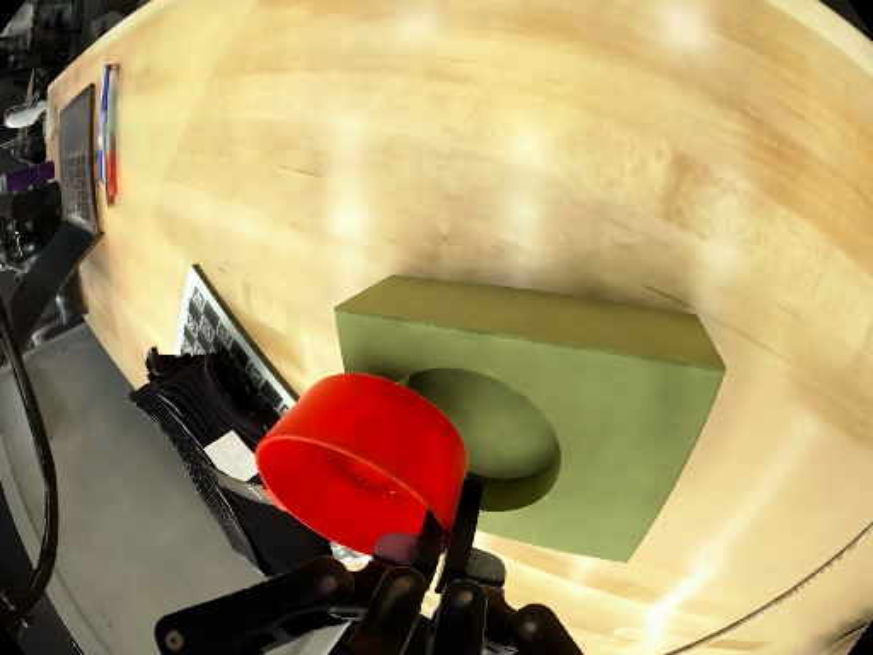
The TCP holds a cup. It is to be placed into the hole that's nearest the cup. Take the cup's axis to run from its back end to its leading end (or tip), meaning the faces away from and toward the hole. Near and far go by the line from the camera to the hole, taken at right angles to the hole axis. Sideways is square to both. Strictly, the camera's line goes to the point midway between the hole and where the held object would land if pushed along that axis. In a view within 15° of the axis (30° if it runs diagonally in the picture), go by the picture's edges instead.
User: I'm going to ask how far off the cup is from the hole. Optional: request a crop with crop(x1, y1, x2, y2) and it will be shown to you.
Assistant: crop(190, 175, 670, 655)
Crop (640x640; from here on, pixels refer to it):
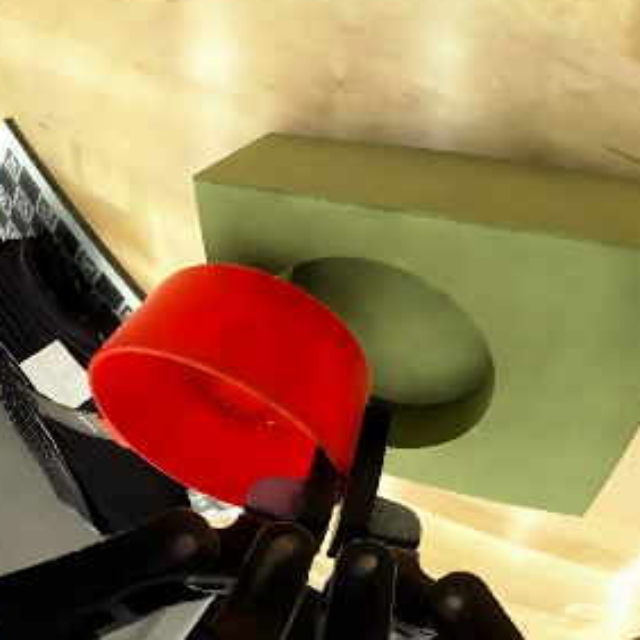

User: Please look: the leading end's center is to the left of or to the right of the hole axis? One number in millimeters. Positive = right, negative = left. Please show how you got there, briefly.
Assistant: Leading end at [257, 354], hole at [367, 367]
Gap along the axis ≈ 8.1 mm
Pushed straight in, it lands at [270, 338]
Its miss has a component of 96.8 px left
Scale that way ≈ 3.36 px/mm
Offset = 96.8 / 3.36 = 28.8 mm
Answer: -28.8

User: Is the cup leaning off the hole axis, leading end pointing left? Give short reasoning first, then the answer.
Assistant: Leading end at [257, 354]
30 mm back along its center line: [214, 433]
If it were straight, that would be at [199, 422]
The difference has a component of 18.6 px right
At about 3.84 px/mm, that's 18.6 / 3.84 = 4.8 mm
Its back end leans asin(4.8 / 30) = 9° that way, so its leading end points left
Answer: yes

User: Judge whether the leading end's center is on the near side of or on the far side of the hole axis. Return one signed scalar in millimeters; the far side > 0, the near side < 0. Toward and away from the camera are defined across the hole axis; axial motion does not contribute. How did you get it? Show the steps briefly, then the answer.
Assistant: Leading end at [257, 354], hole at [367, 367]
Gap along the axis ≈ 8.1 mm
Pushed straight in, it lands at [270, 338]
Its miss has a component of 30.4 px to the far side
Scale that way ≈ 2.17 px/mm
Offset = 30.4 / 2.17 = 14.0 mm
Answer: 14.0
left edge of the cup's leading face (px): [157, 298]
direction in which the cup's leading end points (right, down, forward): [0.27, -0.49, 0.83]
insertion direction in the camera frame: [0.41, -0.40, 0.82]
